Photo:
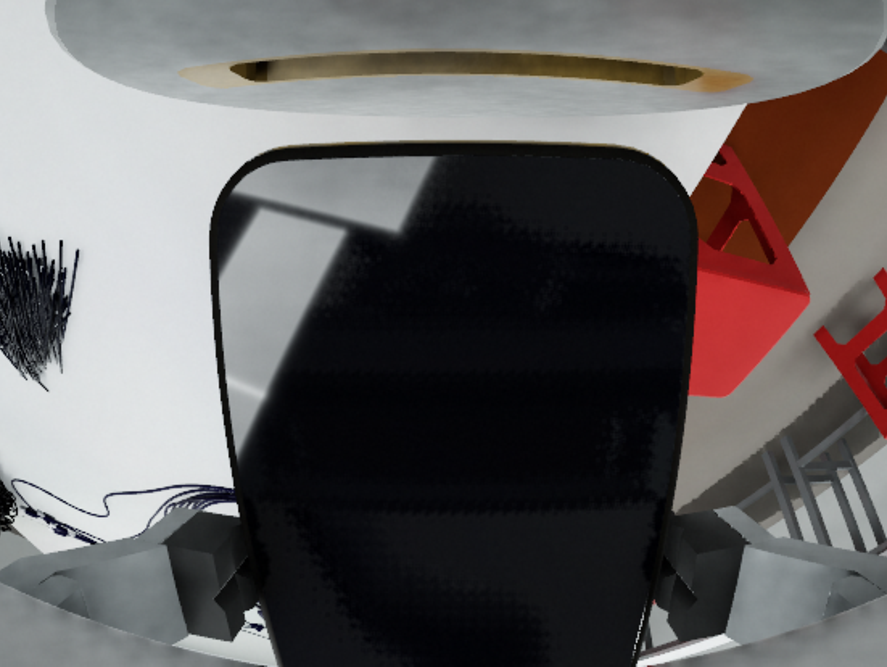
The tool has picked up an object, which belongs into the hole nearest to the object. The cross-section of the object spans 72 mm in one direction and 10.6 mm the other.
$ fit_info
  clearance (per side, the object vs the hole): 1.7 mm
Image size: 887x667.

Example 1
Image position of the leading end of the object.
(452, 142)
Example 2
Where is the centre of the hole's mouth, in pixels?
(469, 63)
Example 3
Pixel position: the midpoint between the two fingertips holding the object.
(455, 560)
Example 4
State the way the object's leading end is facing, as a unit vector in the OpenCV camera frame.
[0.00, -0.99, -0.11]
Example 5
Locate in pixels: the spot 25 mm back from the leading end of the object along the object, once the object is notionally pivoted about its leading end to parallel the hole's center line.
(452, 315)
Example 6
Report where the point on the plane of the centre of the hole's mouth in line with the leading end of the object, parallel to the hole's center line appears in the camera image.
(453, 53)
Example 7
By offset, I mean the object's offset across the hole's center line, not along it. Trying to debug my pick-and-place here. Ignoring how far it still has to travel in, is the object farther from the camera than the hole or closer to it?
Closer
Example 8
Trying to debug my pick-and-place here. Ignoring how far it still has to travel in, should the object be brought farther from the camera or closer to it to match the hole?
Farther
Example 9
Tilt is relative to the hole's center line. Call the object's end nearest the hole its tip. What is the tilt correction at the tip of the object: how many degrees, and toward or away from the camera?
3° toward the camera
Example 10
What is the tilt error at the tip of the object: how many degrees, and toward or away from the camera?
3° away from the camera
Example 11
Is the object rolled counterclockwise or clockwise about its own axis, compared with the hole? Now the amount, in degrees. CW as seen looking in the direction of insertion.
1 degree counterclockwise
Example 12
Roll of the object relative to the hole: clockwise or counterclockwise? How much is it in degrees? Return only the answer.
1 degree counterclockwise
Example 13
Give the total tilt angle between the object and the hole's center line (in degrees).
3
